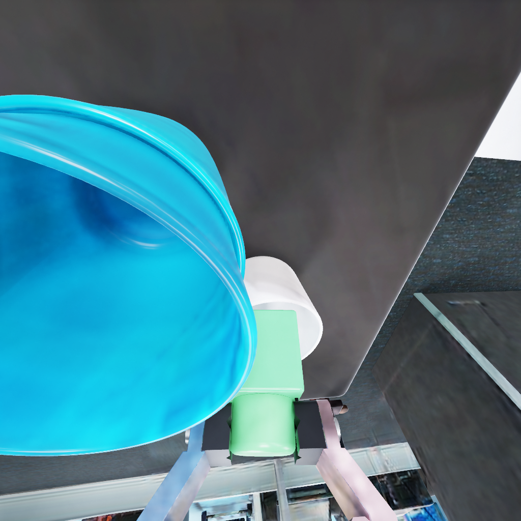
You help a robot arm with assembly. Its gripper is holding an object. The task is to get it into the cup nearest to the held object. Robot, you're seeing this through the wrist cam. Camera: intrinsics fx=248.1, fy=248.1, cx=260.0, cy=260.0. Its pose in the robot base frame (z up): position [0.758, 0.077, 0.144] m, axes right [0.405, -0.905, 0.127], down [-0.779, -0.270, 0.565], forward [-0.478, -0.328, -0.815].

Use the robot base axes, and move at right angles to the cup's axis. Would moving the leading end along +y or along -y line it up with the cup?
-y

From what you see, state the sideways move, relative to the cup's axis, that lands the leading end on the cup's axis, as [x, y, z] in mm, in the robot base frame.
[-16.1, -12.8, 0.0]

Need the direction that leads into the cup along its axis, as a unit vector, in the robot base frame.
[0.00, 0.00, -1.00]

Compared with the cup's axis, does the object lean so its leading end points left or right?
Right

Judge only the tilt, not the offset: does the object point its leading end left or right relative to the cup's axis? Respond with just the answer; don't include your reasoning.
Right

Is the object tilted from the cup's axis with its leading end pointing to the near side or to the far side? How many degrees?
13.4 deg to the near side

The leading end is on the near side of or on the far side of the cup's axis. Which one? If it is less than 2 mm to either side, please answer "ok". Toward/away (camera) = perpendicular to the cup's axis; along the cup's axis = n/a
Near side

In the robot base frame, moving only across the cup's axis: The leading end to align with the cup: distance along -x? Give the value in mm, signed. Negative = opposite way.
16

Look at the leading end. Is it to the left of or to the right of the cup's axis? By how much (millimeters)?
2 mm left

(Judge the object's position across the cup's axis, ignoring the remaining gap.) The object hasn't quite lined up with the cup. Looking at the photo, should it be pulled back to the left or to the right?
It should be pulled back to the right.
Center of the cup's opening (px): (269, 339)
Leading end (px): (262, 324)
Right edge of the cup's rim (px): (319, 329)
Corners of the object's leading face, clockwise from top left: (229, 308), (296, 308), (289, 337), (233, 336)
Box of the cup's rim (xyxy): [218, 301, 319, 369]
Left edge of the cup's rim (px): (218, 349)
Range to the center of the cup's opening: 15.1 cm
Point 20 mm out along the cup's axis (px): (275, 371)
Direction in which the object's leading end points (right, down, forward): [0.00, -0.76, 0.66]
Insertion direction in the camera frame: [-0.13, -0.57, 0.82]
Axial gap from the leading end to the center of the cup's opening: 5 mm
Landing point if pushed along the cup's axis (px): (260, 316)
